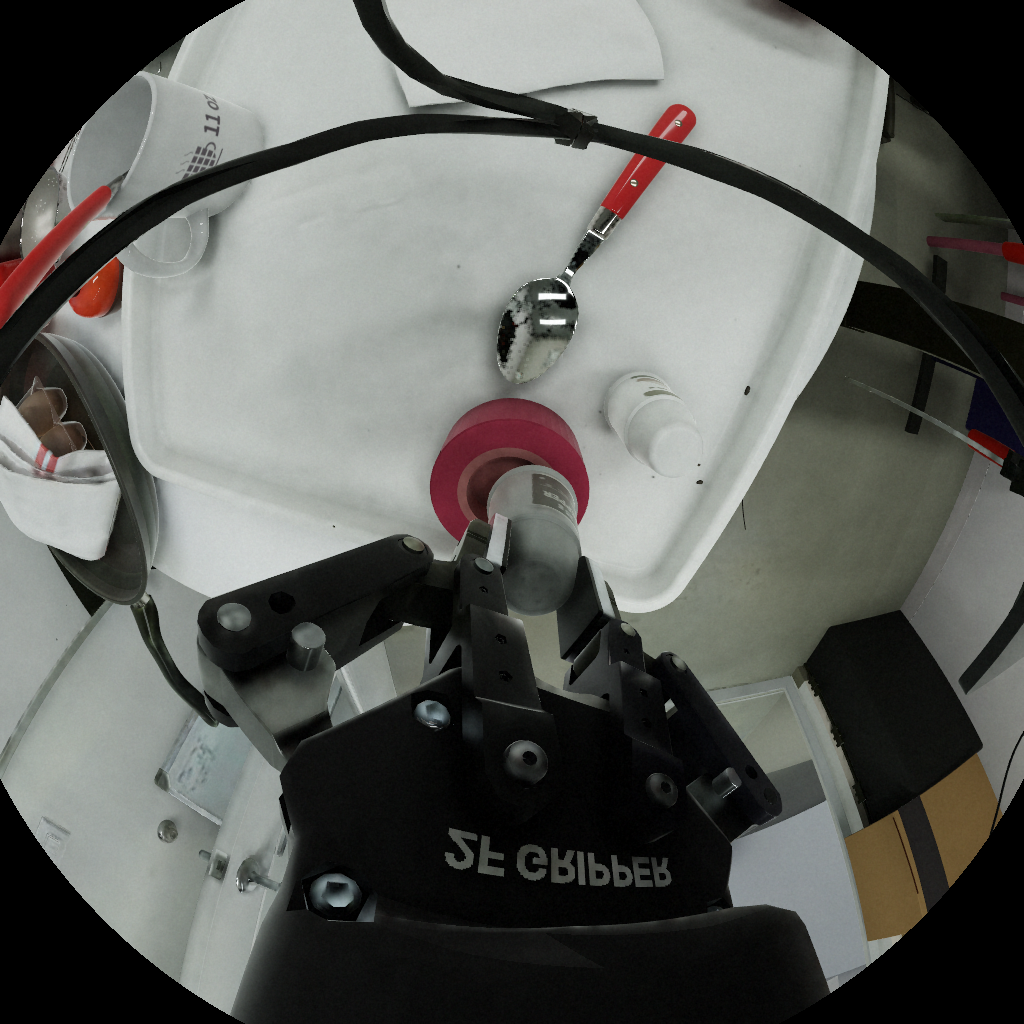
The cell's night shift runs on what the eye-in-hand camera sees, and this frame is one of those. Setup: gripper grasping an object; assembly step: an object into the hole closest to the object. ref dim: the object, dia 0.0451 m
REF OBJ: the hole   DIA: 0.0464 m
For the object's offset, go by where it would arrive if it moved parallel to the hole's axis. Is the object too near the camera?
Yes
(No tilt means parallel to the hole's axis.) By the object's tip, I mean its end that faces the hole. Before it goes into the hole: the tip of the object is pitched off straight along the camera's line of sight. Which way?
Away from the lens
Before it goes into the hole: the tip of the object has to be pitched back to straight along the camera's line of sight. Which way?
Toward the lens
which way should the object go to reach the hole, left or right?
left
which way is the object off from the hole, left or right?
right
